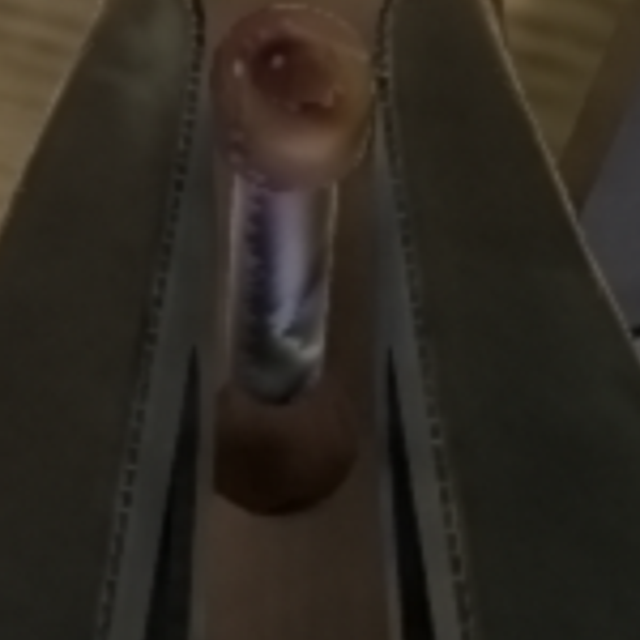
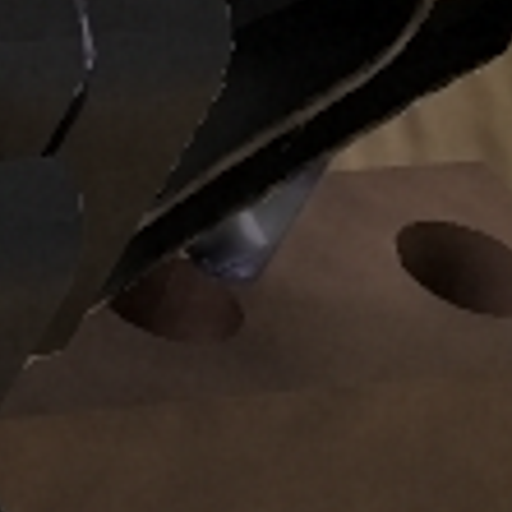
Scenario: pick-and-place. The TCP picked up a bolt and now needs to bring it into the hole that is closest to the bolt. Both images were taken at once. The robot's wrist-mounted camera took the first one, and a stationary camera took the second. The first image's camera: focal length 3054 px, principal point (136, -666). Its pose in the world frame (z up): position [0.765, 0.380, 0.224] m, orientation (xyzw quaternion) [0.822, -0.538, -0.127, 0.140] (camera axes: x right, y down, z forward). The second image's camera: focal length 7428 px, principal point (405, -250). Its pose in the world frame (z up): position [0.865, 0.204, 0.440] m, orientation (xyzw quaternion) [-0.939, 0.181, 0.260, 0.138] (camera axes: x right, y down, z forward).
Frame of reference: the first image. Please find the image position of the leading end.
(274, 367)
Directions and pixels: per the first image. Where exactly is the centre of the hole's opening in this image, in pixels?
(277, 438)
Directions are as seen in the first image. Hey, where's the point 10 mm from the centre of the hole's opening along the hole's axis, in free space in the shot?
(252, 342)
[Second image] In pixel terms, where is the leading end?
(218, 257)
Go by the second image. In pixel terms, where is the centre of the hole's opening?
(166, 293)
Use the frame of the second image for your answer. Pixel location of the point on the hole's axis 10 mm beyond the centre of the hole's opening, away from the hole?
(223, 155)
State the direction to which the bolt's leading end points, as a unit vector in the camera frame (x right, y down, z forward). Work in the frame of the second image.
[-0.44, 0.73, 0.52]
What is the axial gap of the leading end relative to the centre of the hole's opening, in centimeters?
0.23 cm
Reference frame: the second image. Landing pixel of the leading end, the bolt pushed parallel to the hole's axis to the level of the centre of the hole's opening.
(206, 288)
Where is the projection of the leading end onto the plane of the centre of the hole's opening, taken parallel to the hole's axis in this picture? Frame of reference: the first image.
(279, 389)
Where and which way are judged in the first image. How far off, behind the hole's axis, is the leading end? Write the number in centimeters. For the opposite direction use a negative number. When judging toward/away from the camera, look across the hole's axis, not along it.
0.30
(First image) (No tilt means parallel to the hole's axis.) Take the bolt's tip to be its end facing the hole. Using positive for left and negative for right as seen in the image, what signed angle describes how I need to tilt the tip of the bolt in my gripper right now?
-9°
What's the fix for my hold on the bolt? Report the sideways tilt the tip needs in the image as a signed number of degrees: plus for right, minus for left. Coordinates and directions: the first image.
9°
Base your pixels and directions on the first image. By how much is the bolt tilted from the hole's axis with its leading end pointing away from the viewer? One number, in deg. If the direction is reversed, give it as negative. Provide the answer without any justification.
2
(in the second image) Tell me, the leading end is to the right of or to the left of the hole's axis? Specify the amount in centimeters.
Right, 0.20 cm
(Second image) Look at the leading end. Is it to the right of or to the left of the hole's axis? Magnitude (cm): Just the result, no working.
Right, 0.20 cm
